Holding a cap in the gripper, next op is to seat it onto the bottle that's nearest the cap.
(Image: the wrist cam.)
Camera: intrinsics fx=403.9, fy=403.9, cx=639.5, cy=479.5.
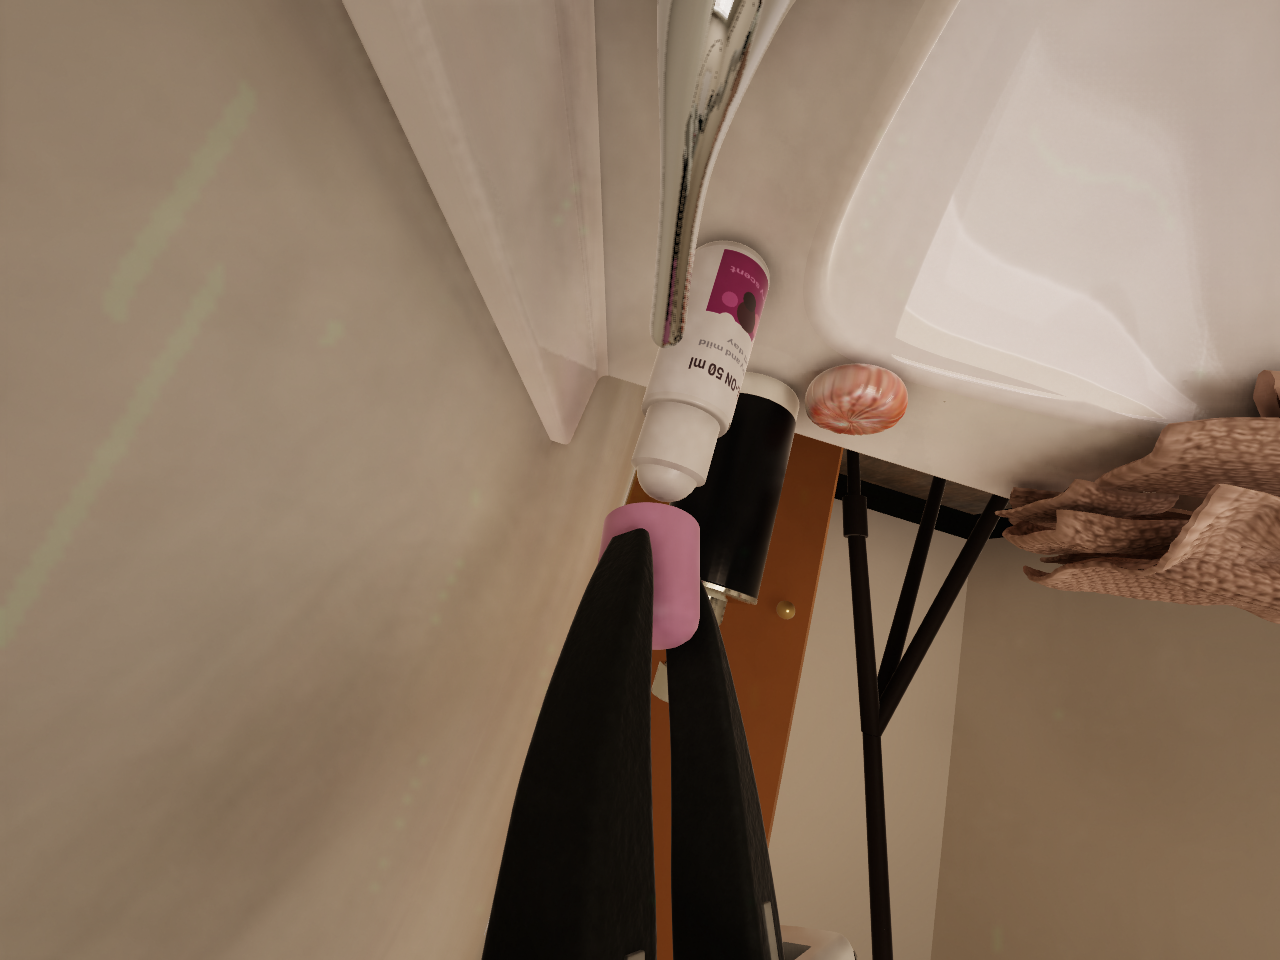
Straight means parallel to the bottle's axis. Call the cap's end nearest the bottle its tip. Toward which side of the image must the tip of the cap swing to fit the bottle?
Right
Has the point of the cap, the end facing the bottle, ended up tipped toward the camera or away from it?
Away from it
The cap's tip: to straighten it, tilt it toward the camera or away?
Toward, by 23°.
